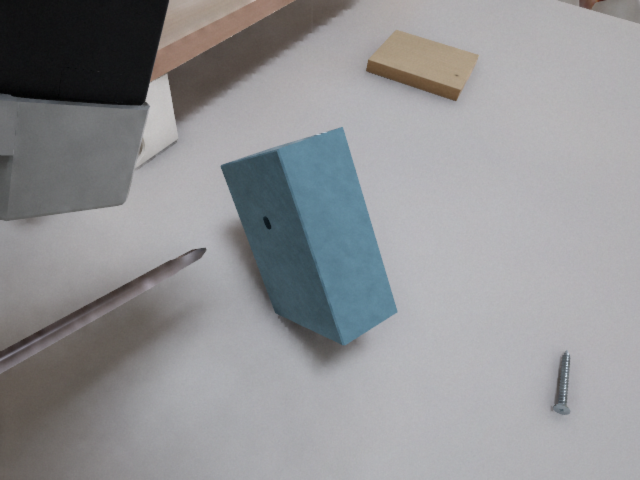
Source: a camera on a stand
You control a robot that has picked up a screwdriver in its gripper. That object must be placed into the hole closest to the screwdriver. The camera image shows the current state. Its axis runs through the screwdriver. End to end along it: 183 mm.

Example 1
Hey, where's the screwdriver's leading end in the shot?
[205, 248]
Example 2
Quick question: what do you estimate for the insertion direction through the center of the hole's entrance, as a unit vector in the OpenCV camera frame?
[0.81, -0.38, 0.45]
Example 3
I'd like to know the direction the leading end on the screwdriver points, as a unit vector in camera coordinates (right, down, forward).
[0.62, -0.43, 0.65]
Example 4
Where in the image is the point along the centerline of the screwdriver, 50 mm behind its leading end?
[62, 328]
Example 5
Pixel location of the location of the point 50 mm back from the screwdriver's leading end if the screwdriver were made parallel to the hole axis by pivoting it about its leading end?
[52, 314]
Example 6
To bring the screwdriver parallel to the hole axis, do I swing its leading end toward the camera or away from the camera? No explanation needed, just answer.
toward
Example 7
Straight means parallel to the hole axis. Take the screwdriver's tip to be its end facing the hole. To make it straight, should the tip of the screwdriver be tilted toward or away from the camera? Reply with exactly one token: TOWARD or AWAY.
TOWARD
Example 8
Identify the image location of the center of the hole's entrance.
[267, 222]
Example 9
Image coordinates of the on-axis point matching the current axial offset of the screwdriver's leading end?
[202, 250]
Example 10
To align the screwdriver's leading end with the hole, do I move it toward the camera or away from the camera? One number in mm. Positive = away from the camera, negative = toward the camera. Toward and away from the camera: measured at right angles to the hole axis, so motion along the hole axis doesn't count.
5.6
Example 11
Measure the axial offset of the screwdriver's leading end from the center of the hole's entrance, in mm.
27.3 mm
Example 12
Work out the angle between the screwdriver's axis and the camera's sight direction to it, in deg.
62 degrees
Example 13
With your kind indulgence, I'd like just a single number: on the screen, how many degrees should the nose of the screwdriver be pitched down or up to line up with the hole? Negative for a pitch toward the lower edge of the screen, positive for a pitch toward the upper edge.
-6°
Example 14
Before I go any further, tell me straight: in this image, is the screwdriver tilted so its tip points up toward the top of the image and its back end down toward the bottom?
Yes
